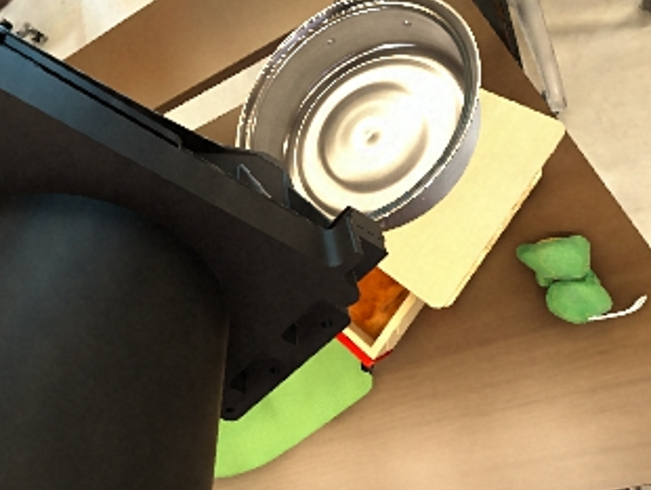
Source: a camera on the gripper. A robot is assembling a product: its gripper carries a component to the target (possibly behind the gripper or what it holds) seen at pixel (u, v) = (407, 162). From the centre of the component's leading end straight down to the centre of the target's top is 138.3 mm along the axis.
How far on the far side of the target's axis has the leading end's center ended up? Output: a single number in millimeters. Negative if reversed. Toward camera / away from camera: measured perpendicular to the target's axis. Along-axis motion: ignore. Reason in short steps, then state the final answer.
Leading end at [369, 135], target at [407, 162]
Gap along the axis ≈ 138.3 mm
Pushed straight on, it lands at [408, 206]
Its miss has a component of 41.1 px nearer to the camera
Scale that way ≈ 1.32 px/mm
Offset = 41.1 / 1.32 = 31.1 mm
Final answer: -31.1
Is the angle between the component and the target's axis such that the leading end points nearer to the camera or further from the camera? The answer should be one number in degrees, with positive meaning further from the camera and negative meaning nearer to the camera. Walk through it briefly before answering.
Leading end at [369, 135]
30 mm back along its center line: [334, 102]
If it were straight, that would be at [353, 105]
The difference has a component of 11.6 px further from the camera
At about 2.36 px/mm, that's 11.6 / 2.36 = 4.9 mm
Its tail end leans asin(4.9 / 30) = 9° that way, so its leading end points nearer to the camera
Final answer: -9
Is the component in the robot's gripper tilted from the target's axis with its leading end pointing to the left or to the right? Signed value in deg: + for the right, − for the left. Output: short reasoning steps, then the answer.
Leading end at [369, 135]
30 mm back along its center line: [334, 102]
If it were straight, that would be at [353, 105]
The difference has a component of 16.0 px to the left
At about 2.78 px/mm, that's 16.0 / 2.78 = 5.8 mm
Its tail end leans asin(5.8 / 30) = 11° that way, so its leading end points to the right
Final answer: +11
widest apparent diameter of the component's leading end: 206 px
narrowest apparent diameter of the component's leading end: 164 px
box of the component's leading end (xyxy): [289, 49, 478, 233]
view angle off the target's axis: 19°
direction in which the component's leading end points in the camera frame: [0.61, 0.37, 0.71]
